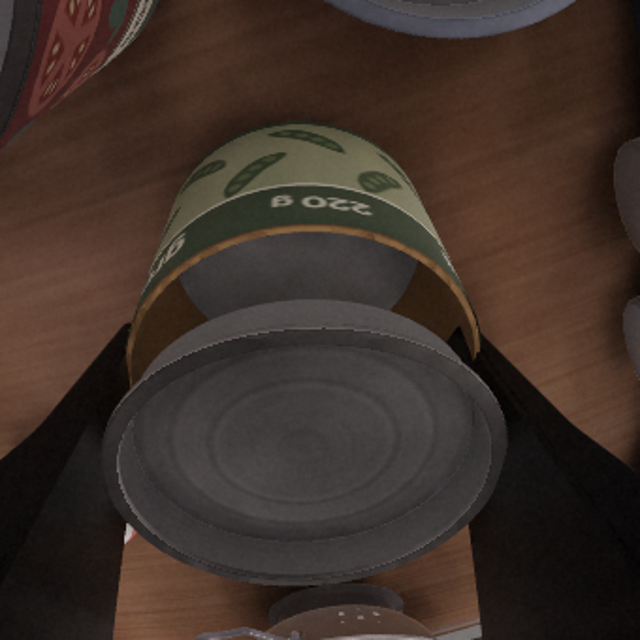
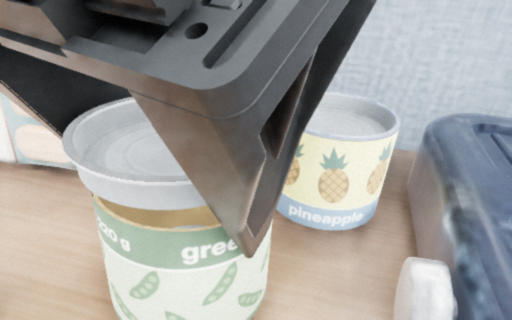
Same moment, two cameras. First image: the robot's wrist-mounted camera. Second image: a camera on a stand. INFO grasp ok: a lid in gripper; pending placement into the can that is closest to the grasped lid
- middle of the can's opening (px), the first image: (305, 384)
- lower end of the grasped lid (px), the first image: (304, 439)
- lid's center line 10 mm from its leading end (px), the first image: (306, 484)
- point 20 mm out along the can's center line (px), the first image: (311, 471)
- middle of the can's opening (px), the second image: (187, 172)
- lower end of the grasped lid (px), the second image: (175, 156)
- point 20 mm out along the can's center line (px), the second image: (185, 120)
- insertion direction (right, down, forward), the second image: [-0.07, 0.87, 0.49]
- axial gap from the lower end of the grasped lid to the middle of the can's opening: 8 mm
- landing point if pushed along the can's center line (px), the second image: (176, 178)
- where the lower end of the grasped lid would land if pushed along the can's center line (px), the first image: (302, 405)

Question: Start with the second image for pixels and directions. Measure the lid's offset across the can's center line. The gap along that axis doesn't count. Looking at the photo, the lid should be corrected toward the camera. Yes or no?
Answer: No

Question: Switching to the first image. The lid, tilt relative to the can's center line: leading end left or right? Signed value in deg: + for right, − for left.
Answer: 0
